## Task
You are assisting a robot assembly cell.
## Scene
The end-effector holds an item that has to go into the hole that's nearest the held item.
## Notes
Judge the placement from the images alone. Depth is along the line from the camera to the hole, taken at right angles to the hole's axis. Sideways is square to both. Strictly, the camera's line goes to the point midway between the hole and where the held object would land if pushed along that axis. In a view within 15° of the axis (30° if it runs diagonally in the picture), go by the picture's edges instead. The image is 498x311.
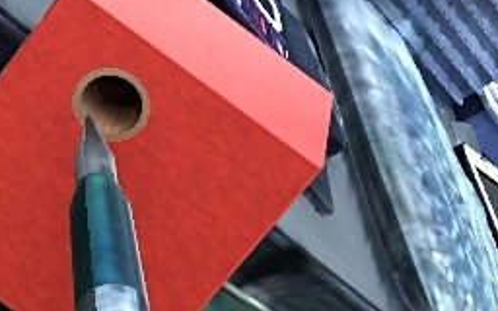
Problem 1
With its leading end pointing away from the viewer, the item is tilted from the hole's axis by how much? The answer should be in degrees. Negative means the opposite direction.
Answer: -3
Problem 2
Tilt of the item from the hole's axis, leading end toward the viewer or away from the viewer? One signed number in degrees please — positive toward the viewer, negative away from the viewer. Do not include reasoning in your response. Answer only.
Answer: 3
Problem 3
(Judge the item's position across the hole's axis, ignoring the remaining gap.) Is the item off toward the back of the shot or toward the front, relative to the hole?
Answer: Toward the front
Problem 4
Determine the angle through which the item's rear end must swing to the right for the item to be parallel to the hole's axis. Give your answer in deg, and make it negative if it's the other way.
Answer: -17
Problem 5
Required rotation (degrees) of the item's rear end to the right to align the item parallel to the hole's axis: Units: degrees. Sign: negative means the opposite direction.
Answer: -17
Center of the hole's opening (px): (111, 104)
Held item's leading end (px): (88, 116)
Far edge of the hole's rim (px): (98, 130)
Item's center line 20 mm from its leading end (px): (95, 180)
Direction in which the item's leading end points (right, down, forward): [-0.14, -0.56, 0.82]
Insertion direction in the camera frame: [0.10, -0.40, 0.91]
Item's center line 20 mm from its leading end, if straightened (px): (64, 161)
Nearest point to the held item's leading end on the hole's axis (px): (100, 126)
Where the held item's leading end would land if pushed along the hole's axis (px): (99, 95)
